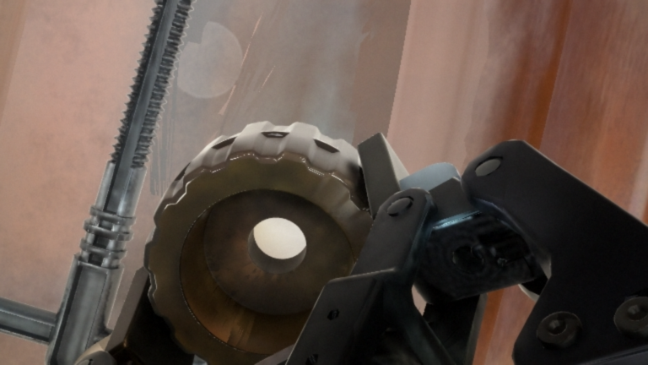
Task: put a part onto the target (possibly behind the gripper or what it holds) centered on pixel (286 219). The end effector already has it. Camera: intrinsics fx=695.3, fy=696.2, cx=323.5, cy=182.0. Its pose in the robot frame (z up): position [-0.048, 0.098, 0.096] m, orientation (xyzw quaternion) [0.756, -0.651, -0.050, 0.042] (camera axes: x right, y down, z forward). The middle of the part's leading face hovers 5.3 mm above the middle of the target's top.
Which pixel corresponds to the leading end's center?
(281, 231)
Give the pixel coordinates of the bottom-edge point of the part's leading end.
(283, 334)
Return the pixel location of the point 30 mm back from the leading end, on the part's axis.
(268, 272)
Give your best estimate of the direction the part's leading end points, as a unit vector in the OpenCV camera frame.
[0.05, -0.25, 0.97]
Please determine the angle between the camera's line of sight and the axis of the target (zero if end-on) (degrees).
11 degrees
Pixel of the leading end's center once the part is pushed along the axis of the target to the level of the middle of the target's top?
(283, 227)
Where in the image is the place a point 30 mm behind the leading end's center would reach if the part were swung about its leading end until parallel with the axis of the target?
(271, 257)
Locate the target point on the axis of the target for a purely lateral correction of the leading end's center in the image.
(284, 222)
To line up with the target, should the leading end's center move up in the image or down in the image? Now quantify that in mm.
up, 2.3 mm
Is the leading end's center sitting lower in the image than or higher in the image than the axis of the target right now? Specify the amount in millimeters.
lower, 2.3 mm
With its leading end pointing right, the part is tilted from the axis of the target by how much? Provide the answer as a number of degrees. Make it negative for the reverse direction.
1
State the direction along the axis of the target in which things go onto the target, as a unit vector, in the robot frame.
[0.00, 0.00, -1.00]
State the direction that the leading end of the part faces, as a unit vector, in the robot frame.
[0.12, -0.01, -0.99]
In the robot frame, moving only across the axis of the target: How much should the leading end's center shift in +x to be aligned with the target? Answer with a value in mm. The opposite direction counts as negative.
2.4
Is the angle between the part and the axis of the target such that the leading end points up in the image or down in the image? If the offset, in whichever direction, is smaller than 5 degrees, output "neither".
up
